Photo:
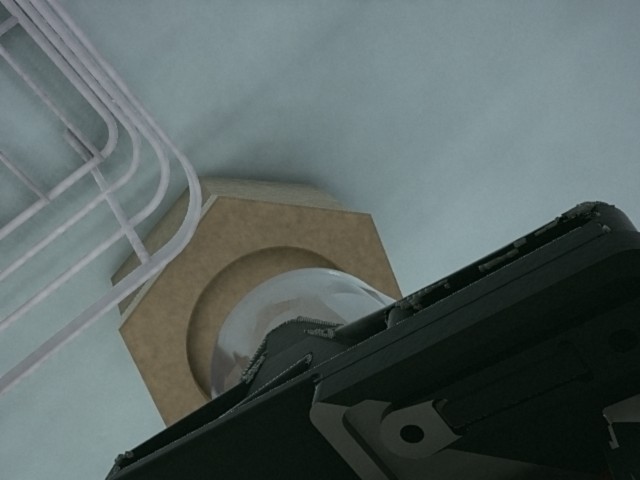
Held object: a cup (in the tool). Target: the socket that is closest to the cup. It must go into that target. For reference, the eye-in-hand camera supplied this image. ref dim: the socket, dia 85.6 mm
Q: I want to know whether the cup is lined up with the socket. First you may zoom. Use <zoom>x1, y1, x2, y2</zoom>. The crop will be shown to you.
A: <zoom>100, 110, 470, 480</zoom>
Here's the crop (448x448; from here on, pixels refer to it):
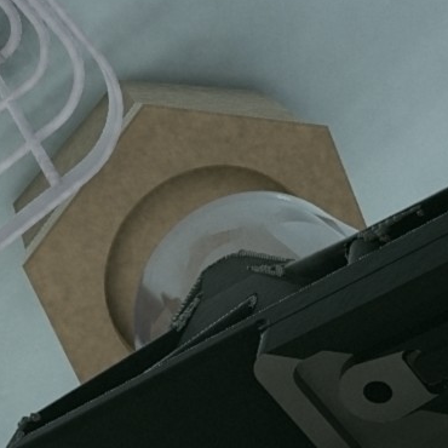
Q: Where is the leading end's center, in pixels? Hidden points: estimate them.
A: (254, 311)
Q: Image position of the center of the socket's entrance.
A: (219, 277)
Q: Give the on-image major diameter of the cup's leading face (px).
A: 245 px
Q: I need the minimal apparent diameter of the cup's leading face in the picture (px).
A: 223 px
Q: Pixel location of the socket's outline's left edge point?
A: (104, 285)
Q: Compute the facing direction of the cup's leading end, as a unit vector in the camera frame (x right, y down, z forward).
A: [-0.30, -0.07, 0.95]
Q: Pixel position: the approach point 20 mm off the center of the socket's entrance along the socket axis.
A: (232, 291)
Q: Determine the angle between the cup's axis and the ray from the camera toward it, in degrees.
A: 23°
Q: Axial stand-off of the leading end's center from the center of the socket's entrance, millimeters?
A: 34 mm
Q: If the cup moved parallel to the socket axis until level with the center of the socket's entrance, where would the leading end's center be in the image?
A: (231, 285)
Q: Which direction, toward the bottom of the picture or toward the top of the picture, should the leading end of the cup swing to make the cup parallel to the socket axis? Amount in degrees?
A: Up, 1°
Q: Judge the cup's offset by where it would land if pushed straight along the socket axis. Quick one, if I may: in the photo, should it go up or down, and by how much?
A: Up, 3 mm
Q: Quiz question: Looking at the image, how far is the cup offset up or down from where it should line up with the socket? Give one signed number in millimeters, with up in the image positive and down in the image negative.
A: -3 mm
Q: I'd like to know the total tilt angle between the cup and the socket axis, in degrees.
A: 2°
